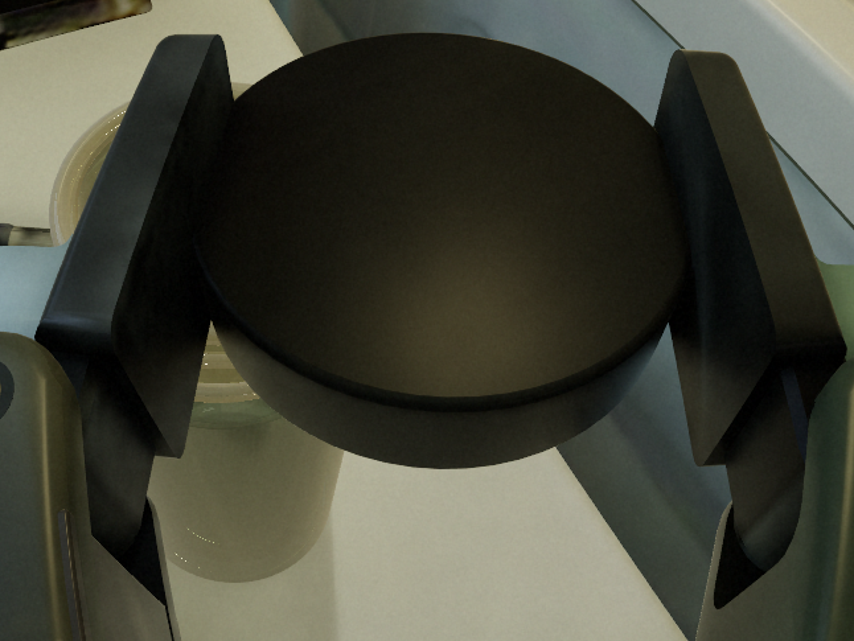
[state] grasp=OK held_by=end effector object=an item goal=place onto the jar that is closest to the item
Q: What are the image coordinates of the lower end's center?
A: (436, 259)

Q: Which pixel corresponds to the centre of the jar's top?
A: (217, 187)

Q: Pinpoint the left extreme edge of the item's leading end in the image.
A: (207, 251)

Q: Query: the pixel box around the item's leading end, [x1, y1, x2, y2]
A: [205, 110, 663, 469]

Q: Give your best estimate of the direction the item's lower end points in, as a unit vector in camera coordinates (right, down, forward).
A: [-0.06, 0.70, 0.71]

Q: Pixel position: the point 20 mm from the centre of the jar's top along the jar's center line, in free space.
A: (216, 64)

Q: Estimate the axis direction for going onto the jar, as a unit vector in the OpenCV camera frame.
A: [-0.20, 0.69, 0.70]

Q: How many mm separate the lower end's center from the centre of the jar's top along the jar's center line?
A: 7.0 mm

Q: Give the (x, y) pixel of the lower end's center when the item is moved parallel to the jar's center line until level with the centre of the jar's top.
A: (425, 295)

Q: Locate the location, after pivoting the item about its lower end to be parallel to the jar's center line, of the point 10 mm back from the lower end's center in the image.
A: (454, 199)

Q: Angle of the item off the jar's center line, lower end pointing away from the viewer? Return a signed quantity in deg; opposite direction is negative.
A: 0

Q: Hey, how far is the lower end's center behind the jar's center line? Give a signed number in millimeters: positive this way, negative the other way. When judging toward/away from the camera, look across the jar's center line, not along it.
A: -12.8

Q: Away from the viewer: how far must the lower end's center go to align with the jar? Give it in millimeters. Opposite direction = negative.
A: +12.8
